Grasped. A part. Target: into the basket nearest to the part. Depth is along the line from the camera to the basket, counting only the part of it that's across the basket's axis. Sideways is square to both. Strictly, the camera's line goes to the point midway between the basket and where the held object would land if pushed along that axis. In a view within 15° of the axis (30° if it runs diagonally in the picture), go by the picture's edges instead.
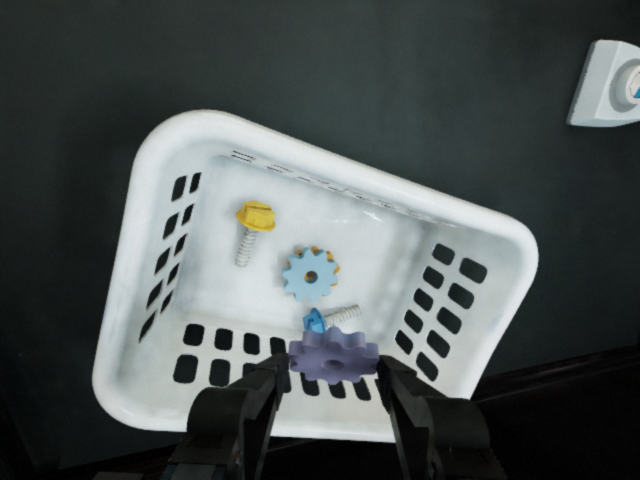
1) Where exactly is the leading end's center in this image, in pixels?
[333, 350]

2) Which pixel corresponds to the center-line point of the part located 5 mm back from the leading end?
[333, 358]

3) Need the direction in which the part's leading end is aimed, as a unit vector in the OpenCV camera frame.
[0.05, -0.68, 0.73]

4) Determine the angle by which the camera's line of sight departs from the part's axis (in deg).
62°

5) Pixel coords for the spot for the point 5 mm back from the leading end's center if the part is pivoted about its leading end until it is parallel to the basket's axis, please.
[335, 356]

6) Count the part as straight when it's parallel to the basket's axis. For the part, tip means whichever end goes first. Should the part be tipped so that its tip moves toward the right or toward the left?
Its tip should move toward the left.

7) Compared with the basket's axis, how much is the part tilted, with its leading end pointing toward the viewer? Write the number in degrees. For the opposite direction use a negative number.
18

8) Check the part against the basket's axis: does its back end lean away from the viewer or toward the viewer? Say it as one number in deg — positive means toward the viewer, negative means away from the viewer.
-18

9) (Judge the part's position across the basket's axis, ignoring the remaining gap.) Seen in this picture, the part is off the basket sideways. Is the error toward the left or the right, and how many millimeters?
Toward the left, 12 mm

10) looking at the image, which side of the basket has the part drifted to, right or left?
left
